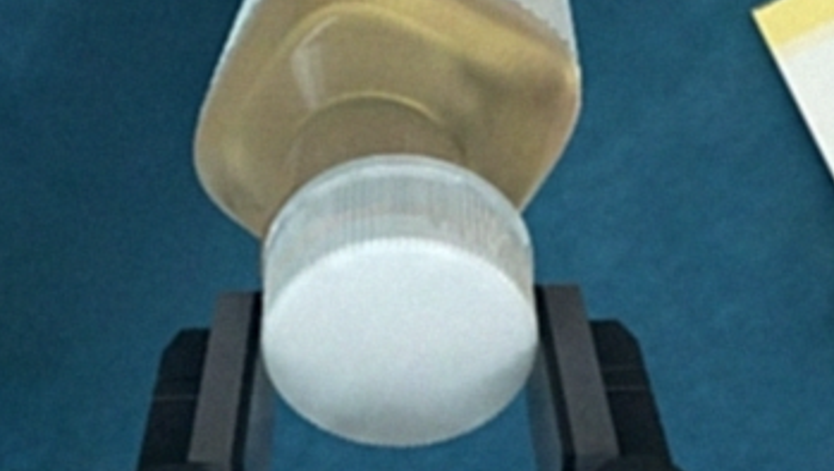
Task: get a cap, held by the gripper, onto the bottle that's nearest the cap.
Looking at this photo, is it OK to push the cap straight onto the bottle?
Not yet. Swing the cap's tail end 4° left and 5° towards the camera, pivoting on its leading end. Shift the cap 5 mm left and 5 mm away from the camera. Then slide it straight on.

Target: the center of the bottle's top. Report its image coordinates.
[366, 261]

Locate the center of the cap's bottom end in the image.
[397, 265]

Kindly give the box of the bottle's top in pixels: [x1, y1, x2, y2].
[259, 166, 474, 349]

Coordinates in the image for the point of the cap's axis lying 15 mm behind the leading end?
[399, 335]

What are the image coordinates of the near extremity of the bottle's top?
[375, 166]

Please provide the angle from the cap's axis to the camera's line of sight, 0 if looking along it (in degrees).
38°

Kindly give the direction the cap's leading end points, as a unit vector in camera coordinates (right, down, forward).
[0.01, -0.56, 0.83]

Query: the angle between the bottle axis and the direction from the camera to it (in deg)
33°

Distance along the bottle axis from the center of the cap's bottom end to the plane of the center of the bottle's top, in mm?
8 mm

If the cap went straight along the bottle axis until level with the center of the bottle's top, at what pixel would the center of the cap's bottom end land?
[399, 236]
